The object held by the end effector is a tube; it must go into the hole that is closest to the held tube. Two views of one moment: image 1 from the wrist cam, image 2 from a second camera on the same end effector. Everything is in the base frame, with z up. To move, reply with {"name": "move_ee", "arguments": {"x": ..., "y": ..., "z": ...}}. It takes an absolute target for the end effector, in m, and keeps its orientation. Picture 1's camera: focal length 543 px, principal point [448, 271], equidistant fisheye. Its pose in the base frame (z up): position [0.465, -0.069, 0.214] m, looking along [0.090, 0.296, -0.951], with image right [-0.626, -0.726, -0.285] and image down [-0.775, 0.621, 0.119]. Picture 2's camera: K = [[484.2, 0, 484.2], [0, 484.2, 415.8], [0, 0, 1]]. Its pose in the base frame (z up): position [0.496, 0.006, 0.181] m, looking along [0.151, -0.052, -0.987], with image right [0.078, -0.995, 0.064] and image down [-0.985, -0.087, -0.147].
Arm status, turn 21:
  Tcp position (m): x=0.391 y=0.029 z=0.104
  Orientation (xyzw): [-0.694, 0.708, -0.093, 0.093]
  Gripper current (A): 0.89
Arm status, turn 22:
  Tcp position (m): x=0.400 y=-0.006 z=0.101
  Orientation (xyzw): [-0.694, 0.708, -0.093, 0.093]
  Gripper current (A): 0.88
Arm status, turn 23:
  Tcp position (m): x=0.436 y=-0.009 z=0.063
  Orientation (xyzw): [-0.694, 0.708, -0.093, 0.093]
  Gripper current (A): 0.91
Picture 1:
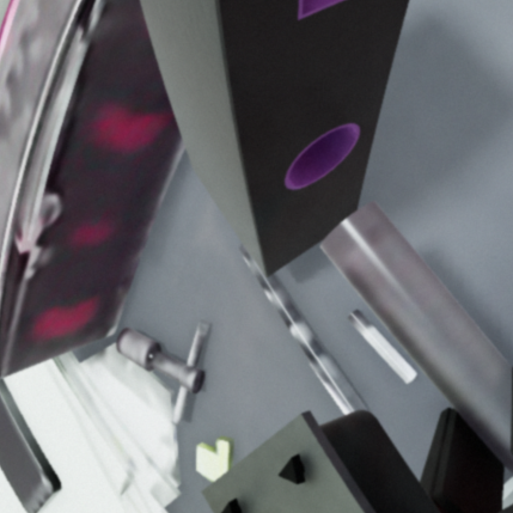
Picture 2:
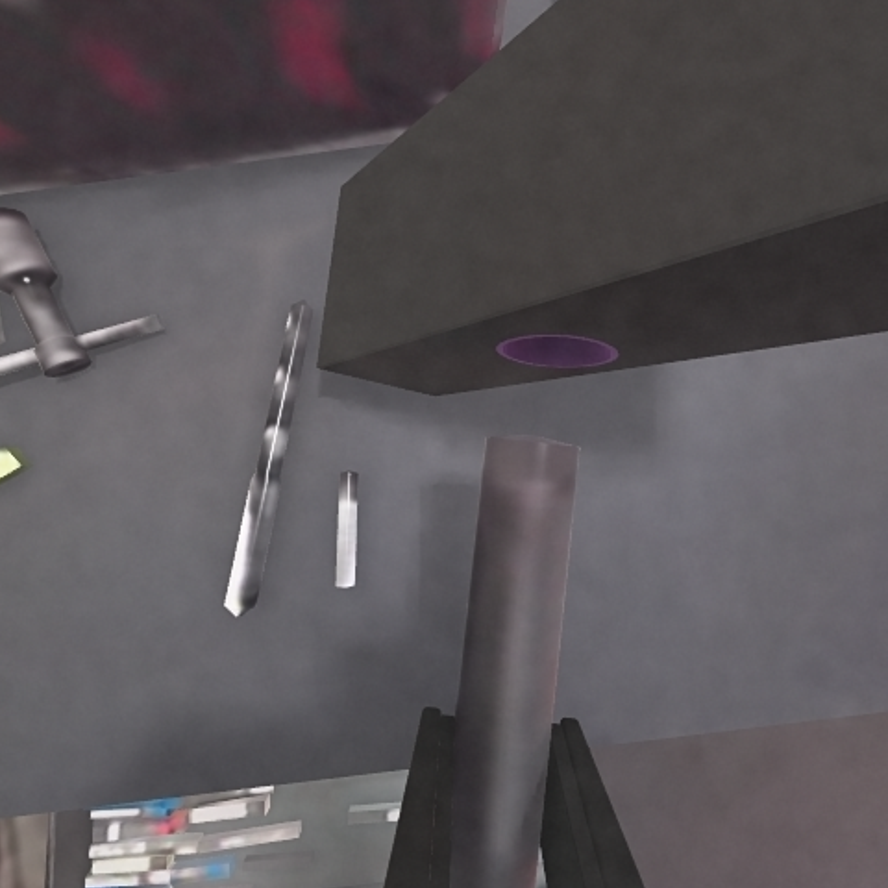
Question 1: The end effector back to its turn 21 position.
{"name": "move_ee", "arguments": {"x": 0.391, "y": 0.029, "z": 0.104}}
